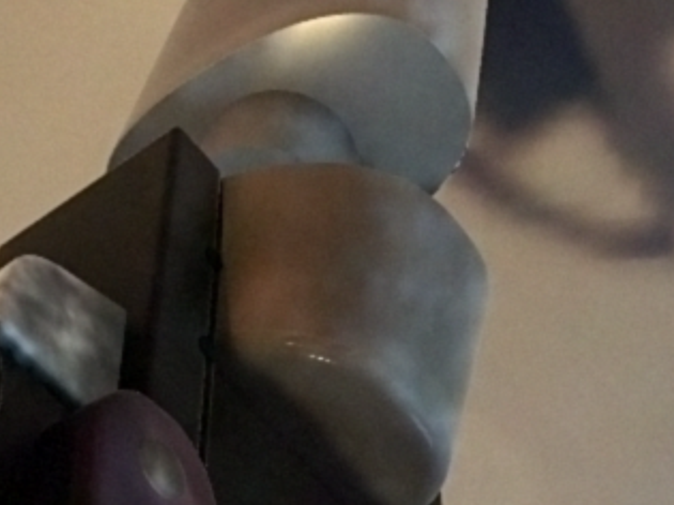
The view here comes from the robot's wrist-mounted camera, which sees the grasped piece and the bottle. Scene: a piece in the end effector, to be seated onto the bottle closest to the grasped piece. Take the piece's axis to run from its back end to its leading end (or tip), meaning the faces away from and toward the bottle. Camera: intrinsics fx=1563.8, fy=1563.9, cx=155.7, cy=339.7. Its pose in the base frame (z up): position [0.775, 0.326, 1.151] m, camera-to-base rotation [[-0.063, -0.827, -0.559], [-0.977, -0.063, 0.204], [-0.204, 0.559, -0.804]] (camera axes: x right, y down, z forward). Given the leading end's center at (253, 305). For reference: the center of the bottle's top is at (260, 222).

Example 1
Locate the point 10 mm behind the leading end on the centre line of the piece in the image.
(225, 384)
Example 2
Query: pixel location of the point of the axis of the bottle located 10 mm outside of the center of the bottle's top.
(246, 270)
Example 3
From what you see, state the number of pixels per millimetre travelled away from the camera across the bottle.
8.0
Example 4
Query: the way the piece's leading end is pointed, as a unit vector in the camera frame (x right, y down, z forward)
[0.29, -0.71, 0.64]
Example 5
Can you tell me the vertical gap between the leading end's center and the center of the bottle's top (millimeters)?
25.3 mm
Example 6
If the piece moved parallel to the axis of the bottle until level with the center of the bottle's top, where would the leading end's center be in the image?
(290, 174)
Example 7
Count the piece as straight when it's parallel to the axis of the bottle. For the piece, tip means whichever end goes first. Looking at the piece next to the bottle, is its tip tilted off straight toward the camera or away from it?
Its tip is tilted off toward the camera.
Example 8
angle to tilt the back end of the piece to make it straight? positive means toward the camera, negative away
+13°
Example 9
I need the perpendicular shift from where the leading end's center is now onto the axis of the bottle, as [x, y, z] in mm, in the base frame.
[-5.9, 3.3, 0.0]
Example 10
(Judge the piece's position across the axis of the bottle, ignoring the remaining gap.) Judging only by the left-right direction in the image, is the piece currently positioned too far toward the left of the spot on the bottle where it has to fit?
No
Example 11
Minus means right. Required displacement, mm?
1.6 mm
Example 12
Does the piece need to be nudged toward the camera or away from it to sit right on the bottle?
Away from it
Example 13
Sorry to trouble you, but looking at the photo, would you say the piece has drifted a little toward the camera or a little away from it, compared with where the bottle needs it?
toward
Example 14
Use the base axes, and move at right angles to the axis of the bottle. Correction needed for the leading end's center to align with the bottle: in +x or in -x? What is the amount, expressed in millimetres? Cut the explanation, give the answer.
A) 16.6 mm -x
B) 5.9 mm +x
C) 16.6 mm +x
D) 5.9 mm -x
D
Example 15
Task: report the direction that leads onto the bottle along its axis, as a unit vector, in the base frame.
[0.00, 0.00, -1.00]
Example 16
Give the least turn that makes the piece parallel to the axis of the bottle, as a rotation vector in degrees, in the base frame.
[6, 12, 0]
